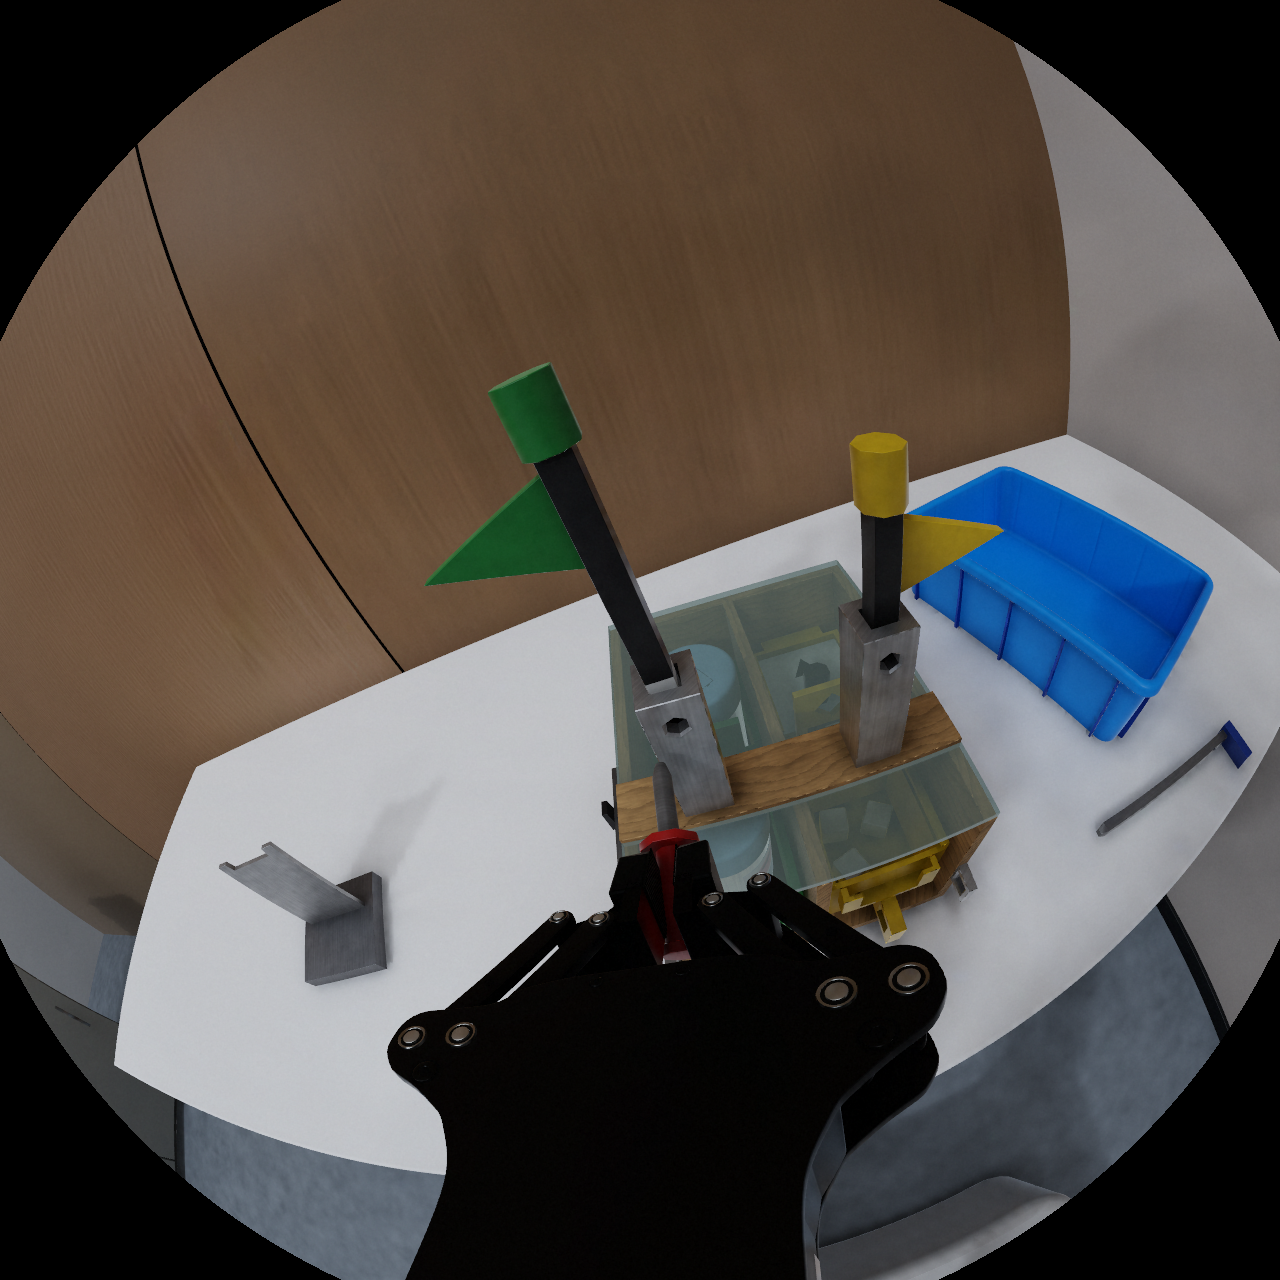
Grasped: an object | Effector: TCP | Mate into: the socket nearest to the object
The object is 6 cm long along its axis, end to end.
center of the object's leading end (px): (660, 764)
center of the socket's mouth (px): (677, 727)
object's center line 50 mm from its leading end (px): (679, 919)
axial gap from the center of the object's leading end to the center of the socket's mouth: 6 mm
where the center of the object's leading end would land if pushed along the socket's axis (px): (658, 747)
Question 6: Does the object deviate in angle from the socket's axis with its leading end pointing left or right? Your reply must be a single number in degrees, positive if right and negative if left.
1
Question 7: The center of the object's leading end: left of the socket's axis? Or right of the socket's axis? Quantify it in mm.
left, 7 mm
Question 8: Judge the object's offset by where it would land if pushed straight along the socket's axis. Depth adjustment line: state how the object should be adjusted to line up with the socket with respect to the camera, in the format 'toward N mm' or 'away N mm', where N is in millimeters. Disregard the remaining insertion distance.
toward 9 mm
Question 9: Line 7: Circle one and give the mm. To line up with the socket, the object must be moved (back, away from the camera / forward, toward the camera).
Forward, toward the camera, 9 mm
